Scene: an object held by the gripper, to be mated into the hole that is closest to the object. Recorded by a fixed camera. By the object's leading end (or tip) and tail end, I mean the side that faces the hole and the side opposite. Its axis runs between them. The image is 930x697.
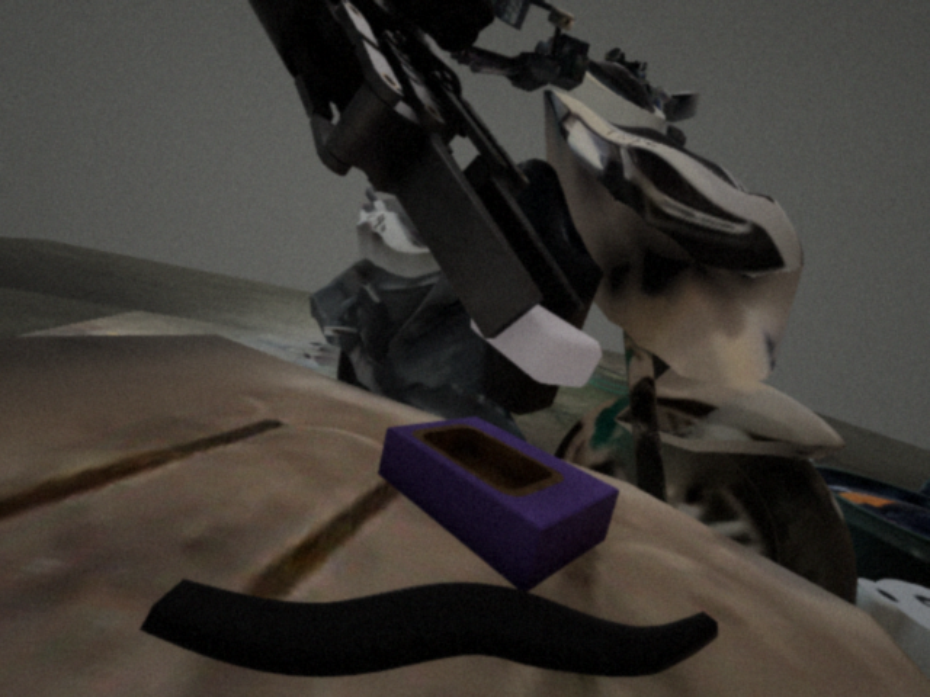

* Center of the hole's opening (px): (485, 454)
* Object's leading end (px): (522, 357)
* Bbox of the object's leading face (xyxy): [464, 325, 585, 390]
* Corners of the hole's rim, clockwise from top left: (416, 434), (469, 426), (558, 474), (508, 492)
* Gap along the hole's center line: 33.8 mm
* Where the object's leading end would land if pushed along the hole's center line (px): (500, 450)
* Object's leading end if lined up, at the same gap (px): (508, 356)
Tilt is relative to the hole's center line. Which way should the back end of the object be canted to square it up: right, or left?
It should be canted left.
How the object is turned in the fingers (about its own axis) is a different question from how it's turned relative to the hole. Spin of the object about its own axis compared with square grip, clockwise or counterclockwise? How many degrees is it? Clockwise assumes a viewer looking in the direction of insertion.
Clockwise, 15.1°
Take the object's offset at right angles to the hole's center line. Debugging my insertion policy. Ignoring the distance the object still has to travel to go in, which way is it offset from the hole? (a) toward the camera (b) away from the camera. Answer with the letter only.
b
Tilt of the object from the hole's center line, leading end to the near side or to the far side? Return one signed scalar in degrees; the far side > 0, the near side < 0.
7.2
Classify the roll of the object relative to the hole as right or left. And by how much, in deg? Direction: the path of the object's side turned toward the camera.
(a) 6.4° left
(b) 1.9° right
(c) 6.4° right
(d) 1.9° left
a
